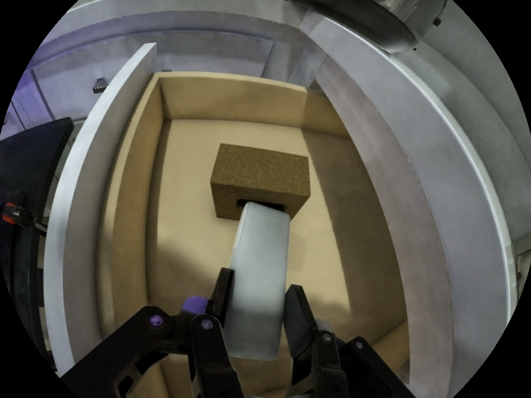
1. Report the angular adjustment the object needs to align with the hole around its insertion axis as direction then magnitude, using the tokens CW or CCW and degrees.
CCW 9
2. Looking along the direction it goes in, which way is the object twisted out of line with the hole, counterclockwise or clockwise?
It's twisted 9° clockwise out of line.
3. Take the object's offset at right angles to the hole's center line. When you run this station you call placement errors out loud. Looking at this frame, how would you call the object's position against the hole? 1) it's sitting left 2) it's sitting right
2
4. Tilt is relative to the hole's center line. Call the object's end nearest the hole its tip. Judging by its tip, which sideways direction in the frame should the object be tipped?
Left
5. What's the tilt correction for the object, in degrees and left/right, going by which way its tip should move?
4° left
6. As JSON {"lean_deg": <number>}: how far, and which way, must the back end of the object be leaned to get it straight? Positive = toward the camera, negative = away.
{"lean_deg": -14}
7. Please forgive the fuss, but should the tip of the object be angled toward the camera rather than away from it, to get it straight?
Yes
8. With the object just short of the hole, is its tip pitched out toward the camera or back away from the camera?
Back away from the camera
